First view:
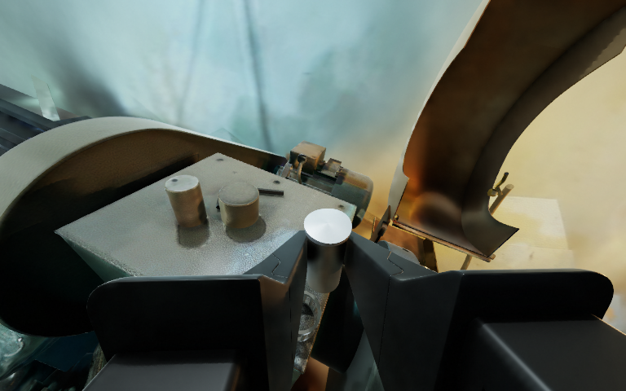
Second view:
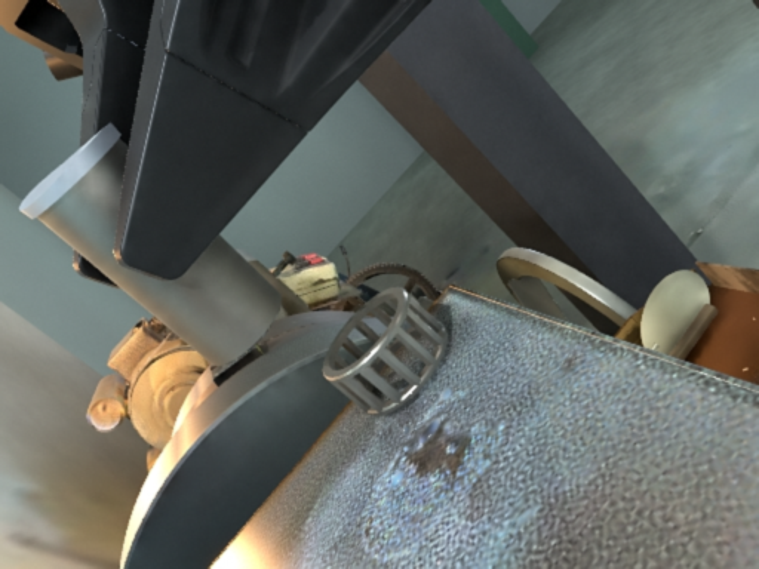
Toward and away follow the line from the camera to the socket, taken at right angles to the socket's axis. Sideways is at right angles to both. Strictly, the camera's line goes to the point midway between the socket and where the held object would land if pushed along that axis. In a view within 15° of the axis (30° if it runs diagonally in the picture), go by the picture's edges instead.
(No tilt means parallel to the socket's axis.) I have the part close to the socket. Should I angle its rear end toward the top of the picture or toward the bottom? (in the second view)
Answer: Bottom
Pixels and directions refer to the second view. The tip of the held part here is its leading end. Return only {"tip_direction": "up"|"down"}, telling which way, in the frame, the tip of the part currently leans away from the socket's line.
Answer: {"tip_direction": "down"}
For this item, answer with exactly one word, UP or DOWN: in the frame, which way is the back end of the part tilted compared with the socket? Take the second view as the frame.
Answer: UP
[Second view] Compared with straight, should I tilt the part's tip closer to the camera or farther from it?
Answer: Closer to the camera.
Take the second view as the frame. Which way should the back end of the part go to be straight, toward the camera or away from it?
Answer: Away from the camera, by 9°.
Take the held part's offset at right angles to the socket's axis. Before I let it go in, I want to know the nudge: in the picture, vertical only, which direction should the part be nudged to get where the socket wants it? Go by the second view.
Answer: Up
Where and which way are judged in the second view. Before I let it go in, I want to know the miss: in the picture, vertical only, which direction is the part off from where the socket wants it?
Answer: Down
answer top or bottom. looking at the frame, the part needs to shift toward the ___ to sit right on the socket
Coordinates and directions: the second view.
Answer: top
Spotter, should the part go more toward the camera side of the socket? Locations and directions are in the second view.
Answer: Yes
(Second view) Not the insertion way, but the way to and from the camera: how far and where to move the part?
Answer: 5.0 mm closer to the camera
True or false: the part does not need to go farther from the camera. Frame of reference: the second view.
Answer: True
